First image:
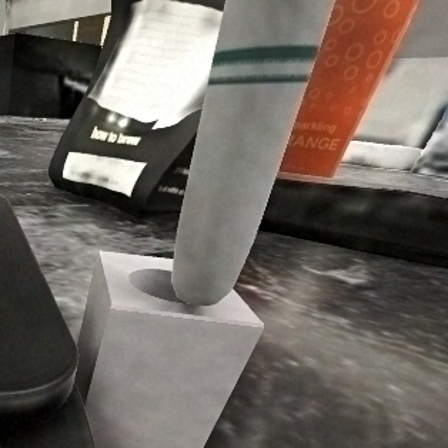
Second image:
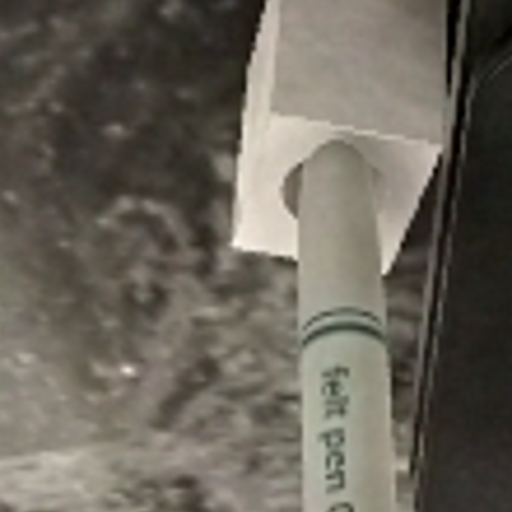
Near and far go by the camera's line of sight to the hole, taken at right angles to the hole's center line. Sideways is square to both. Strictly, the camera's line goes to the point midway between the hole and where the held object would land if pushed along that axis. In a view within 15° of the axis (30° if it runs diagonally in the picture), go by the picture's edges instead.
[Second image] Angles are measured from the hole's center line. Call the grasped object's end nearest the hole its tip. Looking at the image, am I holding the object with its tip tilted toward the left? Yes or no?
Yes
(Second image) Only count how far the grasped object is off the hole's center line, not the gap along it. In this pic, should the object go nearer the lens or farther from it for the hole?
Farther
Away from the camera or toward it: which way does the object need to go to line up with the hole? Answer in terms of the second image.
away
